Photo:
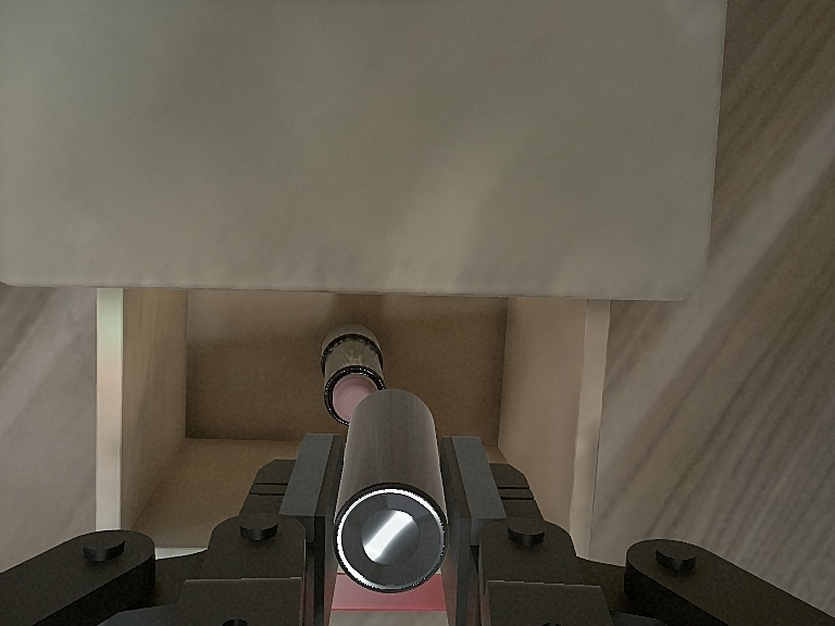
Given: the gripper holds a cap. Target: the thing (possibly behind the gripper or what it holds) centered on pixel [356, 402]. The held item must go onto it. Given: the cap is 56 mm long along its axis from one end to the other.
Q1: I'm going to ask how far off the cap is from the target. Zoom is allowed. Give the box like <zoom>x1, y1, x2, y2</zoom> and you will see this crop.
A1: <zoom>270, 360, 450, 540</zoom>
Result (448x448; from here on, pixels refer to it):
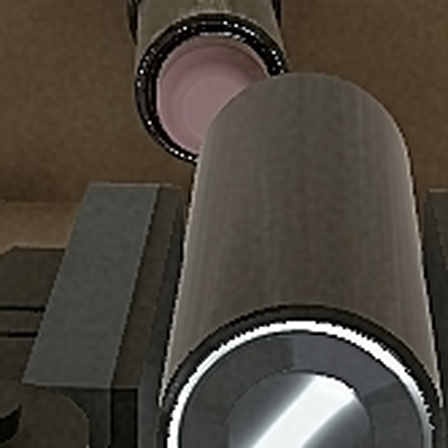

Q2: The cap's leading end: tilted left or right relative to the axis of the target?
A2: Right

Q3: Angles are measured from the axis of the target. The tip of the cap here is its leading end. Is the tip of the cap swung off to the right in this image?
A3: Yes.

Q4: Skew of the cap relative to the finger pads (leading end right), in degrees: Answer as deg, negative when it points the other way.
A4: +0.2

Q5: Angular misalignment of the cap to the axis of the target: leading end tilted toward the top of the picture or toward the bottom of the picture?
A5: Up

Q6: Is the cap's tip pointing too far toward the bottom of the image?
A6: No

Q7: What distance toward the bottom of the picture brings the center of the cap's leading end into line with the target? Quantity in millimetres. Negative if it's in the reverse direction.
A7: -0.4

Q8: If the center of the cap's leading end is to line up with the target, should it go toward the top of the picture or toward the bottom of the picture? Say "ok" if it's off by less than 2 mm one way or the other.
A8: ok
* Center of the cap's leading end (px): (303, 175)
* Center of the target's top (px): (215, 107)
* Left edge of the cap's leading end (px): (196, 175)
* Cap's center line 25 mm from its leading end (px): (302, 273)
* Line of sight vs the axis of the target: 13.3°
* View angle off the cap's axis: 17.3°
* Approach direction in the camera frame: [-0.09, -0.13, 0.99]

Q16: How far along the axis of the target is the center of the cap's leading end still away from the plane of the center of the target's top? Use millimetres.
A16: Can't tell exactly when looking along the axis: probably 7 to 29 mm. A look from the side would settle it.
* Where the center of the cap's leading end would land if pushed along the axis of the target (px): (288, 109)
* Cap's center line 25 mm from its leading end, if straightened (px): (323, 261)
